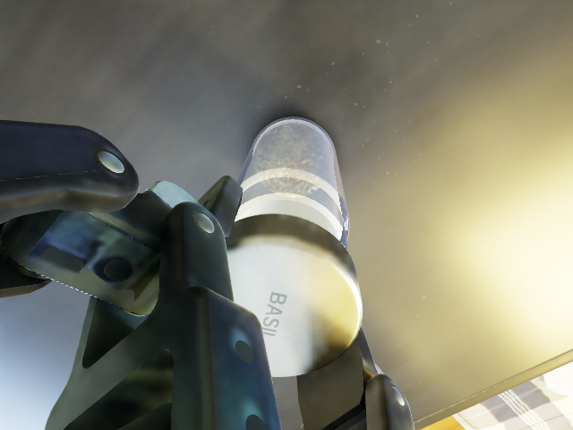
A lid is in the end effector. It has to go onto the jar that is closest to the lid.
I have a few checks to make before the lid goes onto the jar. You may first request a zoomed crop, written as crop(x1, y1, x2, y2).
crop(190, 150, 430, 390)
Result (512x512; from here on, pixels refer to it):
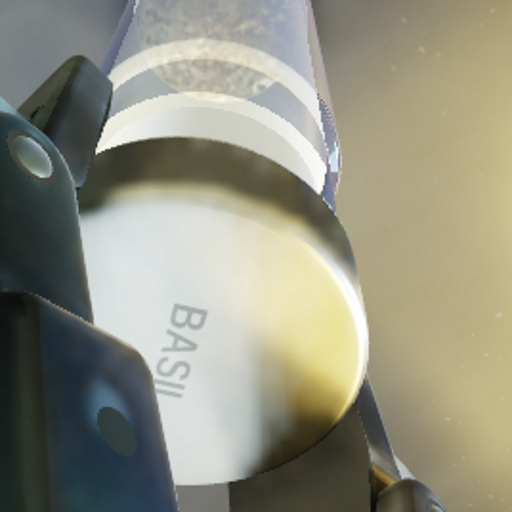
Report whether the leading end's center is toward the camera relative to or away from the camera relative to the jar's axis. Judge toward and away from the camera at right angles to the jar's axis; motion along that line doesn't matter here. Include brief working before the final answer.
Leading end at [185, 284], jar at [204, 173]
Gap along the axis ≈ 25.6 mm
Pushed straight on, it lands at [197, 184]
Its miss has a component of 11.3 px away from the camera
Scale that way ≈ 5.37 px/mm
Offset = 11.3 / 5.37 = 2.1 mm
Final answer: Away
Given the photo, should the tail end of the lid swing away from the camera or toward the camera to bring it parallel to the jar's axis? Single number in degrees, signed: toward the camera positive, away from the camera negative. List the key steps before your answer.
Leading end at [185, 284]
10 mm back along its center line: [179, 336]
If it were straight, that would be at [179, 336]
The difference has a component of 0.7 px toward the camera
At about 6.33 px/mm, that's 0.7 / 6.33 = 0.1 mm
Its tail end leans asin(0.1 / 10) = 1° that way, so its leading end points away from the camera
Final answer: -1
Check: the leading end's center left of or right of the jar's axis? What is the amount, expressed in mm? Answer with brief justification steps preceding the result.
Leading end at [185, 284], jar at [204, 173]
Gap along the axis ≈ 25.6 mm
Pushed straight on, it lands at [197, 184]
Its miss has a component of 5.3 px left
Scale that way ≈ 6.24 px/mm
Offset = 5.3 / 6.24 = 0.8 mm
Final answer: Left, 0.8 mm
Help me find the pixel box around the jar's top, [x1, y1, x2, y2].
[73, 49, 337, 280]
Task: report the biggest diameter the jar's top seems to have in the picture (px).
264 px
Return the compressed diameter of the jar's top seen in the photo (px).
227 px
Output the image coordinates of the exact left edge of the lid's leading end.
[17, 265]
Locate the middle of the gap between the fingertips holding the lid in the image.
[177, 217]
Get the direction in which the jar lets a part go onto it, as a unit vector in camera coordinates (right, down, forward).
[0.05, -0.47, 0.88]
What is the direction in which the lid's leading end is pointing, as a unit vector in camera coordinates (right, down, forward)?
[0.05, -0.46, 0.89]
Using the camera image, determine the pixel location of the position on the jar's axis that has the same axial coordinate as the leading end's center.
[193, 272]
